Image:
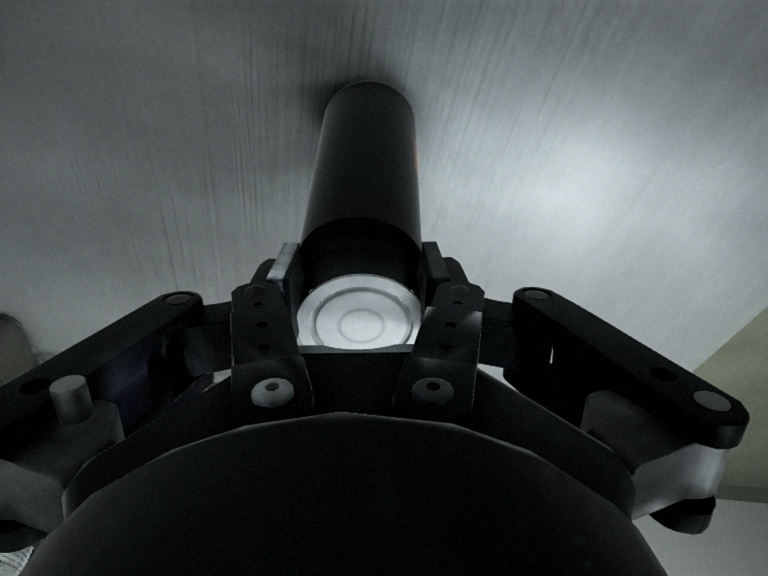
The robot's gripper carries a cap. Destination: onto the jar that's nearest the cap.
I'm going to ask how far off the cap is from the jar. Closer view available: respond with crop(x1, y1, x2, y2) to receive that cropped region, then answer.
crop(210, 150, 480, 420)
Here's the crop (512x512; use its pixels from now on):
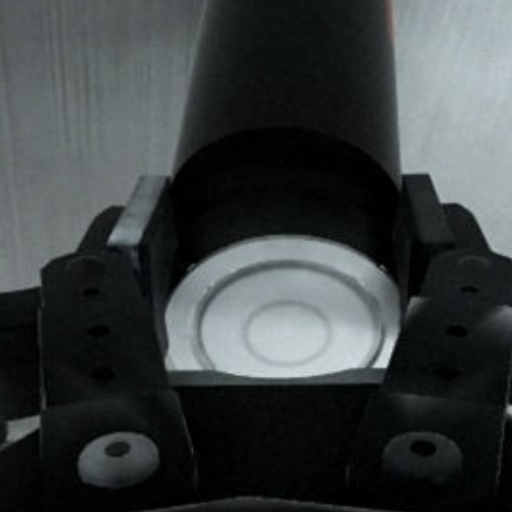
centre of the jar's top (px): (284, 220)
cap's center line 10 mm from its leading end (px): (287, 323)
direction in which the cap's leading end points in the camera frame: [-0.04, -0.64, 0.77]
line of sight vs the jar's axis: 45 deg
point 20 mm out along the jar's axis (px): (277, 311)
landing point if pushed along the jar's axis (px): (288, 261)
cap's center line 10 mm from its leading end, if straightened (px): (283, 329)
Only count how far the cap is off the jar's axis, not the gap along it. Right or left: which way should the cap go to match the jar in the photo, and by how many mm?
Left, 1.1 mm
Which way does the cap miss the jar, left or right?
right
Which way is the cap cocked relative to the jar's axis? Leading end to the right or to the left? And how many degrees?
left, 3 deg
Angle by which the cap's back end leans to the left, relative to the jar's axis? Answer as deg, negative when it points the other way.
-3
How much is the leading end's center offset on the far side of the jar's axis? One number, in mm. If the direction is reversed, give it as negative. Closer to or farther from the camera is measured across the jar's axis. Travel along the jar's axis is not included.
10.2
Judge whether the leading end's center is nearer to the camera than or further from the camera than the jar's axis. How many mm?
further, 10.2 mm
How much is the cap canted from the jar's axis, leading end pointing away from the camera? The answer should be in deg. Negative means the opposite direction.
8
